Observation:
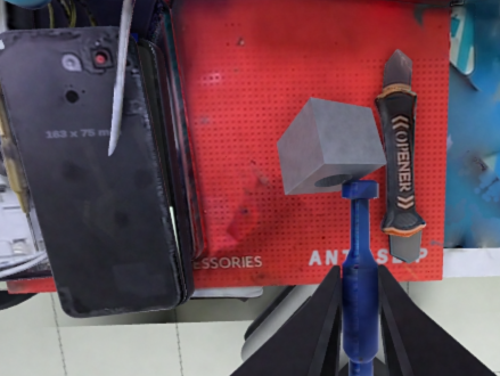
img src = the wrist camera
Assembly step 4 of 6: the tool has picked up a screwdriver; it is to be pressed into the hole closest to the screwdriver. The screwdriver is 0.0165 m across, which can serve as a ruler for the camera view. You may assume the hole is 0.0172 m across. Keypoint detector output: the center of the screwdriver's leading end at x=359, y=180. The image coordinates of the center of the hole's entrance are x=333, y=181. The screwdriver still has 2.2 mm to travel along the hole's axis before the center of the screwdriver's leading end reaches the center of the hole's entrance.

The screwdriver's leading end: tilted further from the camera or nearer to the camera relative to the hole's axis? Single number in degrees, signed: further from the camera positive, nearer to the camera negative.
-11
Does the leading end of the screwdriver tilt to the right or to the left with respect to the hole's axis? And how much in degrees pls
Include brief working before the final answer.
Leading end at x=359, y=180
50 mm back along its center line: x=360, y=296
If it were straight, that would be at x=389, y=300
The difference has a component of 27.4 px to the left
At about 2.42 px/mm, that's 27.4 / 2.42 = 11.3 mm
Its tail end leans asin(11.3 / 50) = 13° that way, so its leading end points to the right
Final answer: right, 13°
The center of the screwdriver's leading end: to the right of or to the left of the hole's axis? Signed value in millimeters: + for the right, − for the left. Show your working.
Leading end at x=359, y=180, hole at x=333, y=181
Gap along the axis ≈ 2.2 mm
Pushed straight in, it lands at x=358, y=176
Its miss has a component of 25.6 px to the right
Scale that way ≈ 2.23 px/mm
Offset = 25.6 / 2.23 = 11.5 mm
Final answer: +11.5
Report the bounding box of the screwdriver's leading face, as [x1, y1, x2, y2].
[341, 179, 378, 181]
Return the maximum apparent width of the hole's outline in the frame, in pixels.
39 px
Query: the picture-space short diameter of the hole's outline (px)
10 px
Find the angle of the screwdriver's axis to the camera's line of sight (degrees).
86°
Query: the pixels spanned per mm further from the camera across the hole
0.6
